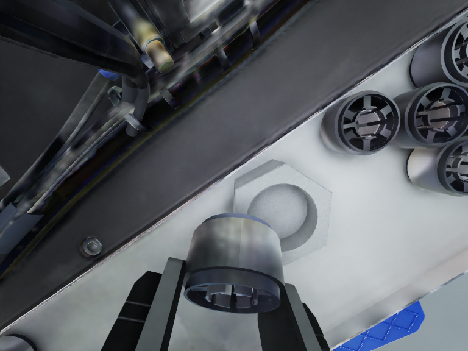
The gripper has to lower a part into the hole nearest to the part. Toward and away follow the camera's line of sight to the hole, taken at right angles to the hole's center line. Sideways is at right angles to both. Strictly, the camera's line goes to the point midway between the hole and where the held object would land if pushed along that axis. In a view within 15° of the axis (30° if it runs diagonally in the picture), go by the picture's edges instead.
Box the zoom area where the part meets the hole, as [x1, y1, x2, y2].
[100, 81, 370, 351]
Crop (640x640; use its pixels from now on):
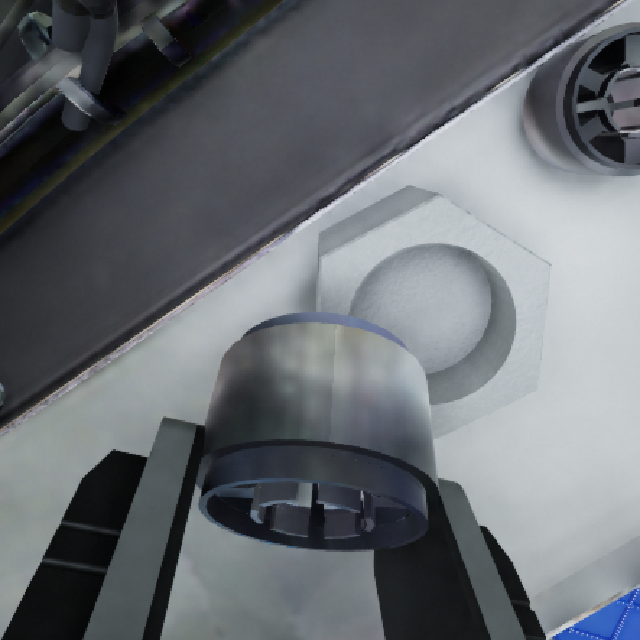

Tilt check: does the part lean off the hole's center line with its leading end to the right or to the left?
right

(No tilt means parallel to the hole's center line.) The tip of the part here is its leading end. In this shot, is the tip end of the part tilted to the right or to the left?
It's tilted to the right.

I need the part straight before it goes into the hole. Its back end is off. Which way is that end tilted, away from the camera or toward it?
Away from the camera.
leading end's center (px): (323, 366)
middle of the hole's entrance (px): (431, 325)
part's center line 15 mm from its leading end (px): (316, 453)
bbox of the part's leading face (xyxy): [235, 312, 413, 408]
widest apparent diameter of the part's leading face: 179 px
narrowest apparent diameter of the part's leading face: 95 px
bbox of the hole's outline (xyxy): [348, 243, 515, 404]
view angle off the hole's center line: 25.1°
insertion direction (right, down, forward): [0.00, -0.14, 0.99]
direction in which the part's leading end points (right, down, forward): [0.08, -0.67, 0.74]
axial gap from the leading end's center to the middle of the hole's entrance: 19 mm
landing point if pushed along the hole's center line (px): (321, 327)
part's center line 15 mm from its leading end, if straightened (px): (324, 413)
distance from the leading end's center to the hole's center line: 25 mm
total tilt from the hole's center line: 34.1°
